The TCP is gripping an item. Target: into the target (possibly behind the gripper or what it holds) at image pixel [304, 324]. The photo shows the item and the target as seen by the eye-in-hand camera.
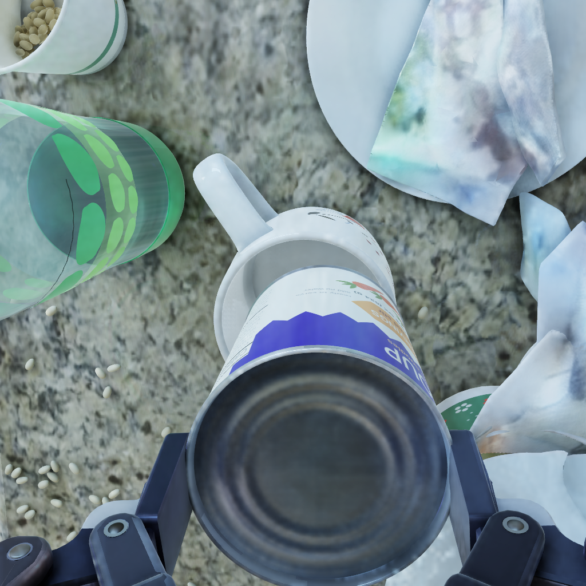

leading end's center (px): [323, 344]
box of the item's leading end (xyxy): [242, 264, 406, 420]
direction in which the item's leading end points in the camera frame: [0.06, -0.24, 0.97]
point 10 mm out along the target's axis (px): [303, 330]
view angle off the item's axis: 19°
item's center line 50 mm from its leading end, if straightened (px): [321, 386]
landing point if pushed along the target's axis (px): [324, 335]
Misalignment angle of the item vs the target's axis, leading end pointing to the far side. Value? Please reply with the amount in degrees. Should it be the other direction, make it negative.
-1
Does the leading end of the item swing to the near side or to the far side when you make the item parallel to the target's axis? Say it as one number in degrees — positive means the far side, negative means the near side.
+1
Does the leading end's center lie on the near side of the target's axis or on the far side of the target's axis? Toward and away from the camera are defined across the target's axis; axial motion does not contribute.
far side
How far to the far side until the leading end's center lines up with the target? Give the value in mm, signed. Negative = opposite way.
-4.8
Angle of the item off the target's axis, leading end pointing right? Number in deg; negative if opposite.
0
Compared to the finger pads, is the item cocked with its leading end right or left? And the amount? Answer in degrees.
0°
